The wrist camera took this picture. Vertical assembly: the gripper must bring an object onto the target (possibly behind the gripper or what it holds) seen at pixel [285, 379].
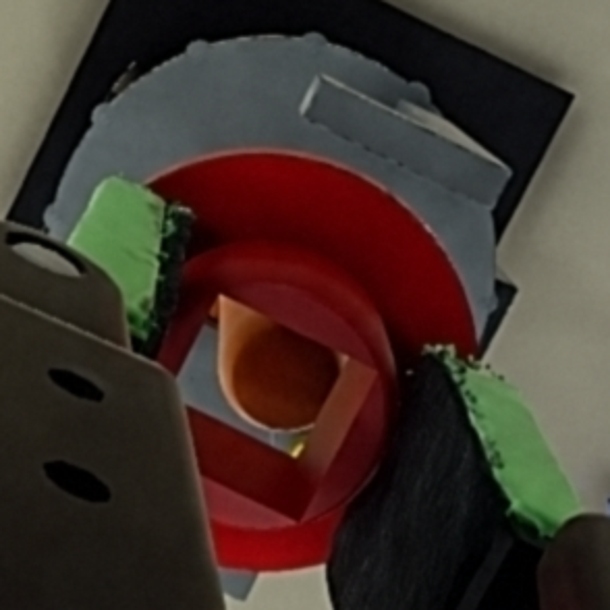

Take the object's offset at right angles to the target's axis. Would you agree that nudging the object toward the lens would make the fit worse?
Yes
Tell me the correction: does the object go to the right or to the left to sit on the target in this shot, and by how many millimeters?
To the right, 2.1 millimeters
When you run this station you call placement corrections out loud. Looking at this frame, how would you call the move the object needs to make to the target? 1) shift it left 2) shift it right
2
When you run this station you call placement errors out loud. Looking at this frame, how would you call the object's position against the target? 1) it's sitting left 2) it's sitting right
1
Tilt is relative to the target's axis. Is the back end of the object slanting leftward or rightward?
It slants leftward.
